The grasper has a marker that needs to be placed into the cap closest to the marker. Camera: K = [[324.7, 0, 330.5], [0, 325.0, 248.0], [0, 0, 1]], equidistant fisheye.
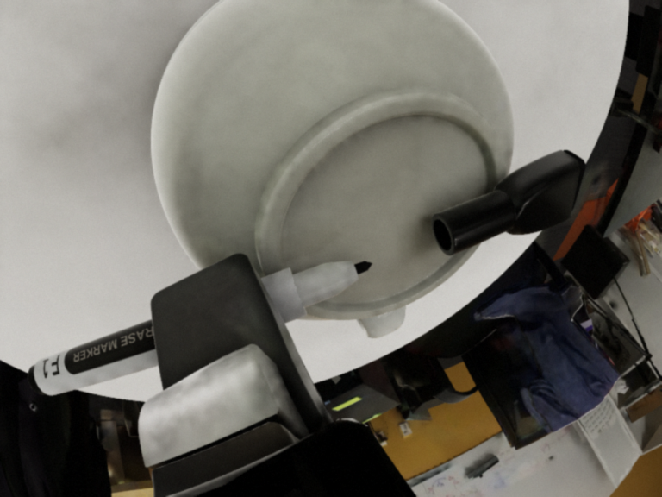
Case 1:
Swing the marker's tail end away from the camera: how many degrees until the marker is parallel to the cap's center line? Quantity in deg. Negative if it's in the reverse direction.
1

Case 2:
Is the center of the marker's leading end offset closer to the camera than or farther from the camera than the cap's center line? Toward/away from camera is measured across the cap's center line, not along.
Closer

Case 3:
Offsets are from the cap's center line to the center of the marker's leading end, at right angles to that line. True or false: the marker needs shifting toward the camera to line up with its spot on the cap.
False

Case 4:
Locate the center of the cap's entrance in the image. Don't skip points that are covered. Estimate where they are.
(442, 235)

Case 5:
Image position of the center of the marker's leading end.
(372, 263)

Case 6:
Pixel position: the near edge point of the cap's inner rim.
(448, 232)

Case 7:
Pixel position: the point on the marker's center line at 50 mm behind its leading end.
(151, 343)

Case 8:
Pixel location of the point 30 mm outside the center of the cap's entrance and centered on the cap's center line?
(315, 284)

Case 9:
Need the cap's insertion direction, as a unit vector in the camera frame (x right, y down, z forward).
[0.93, -0.35, 0.10]

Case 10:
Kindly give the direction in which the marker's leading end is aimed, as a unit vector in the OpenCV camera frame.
[0.93, -0.34, 0.11]

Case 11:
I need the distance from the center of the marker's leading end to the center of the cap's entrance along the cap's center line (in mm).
18 mm

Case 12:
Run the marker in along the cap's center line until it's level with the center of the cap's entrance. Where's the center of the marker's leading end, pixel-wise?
(446, 233)

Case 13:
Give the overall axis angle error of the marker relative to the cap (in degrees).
1 degree
